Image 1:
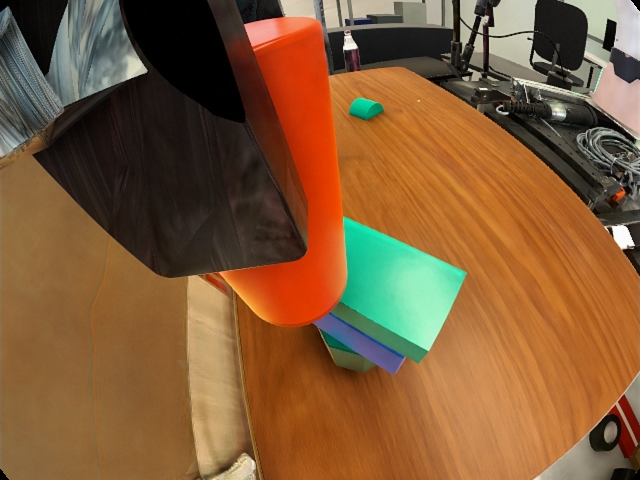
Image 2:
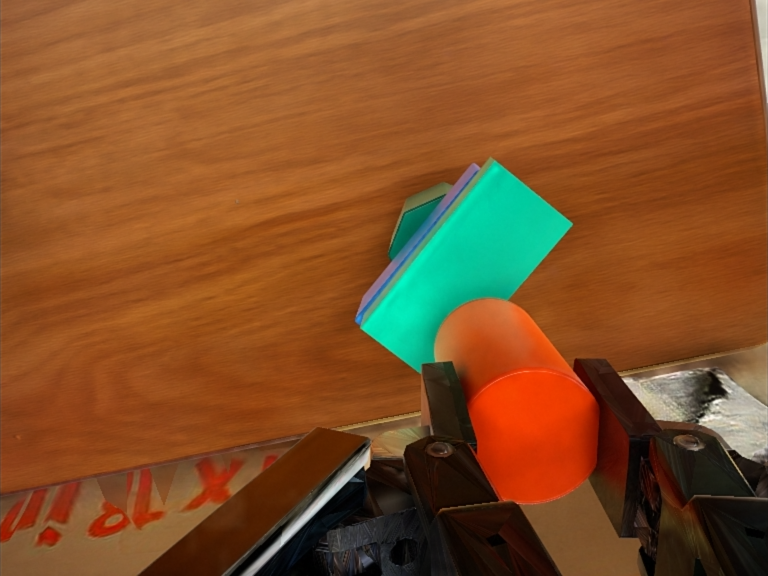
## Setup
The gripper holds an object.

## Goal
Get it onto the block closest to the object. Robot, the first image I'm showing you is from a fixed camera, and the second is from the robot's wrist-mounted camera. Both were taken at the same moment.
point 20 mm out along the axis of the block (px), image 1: [358, 218]
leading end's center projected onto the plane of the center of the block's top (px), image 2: [485, 341]
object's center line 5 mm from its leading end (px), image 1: [290, 268]
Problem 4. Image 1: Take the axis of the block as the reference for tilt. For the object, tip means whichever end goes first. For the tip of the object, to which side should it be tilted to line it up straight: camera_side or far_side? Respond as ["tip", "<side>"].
["tip", "camera_side"]
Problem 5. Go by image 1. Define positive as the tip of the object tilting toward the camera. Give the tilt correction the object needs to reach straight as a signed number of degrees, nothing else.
3
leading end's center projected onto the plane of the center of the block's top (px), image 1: [298, 287]
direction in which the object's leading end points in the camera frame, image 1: [0.12, 0.58, 0.80]
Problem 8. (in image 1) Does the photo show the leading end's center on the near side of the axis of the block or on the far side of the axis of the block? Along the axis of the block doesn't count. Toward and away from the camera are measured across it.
near side
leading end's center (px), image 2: [486, 348]
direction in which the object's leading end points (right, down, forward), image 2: [-0.01, -0.22, 0.98]
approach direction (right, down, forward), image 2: [0.05, -0.24, 0.97]
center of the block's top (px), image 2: [463, 277]
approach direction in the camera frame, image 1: [0.14, 0.63, 0.77]
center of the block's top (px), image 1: [360, 263]
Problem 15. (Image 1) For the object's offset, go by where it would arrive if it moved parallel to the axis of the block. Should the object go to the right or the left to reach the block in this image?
The right
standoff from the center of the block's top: 5.9 mm
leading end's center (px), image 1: [294, 277]
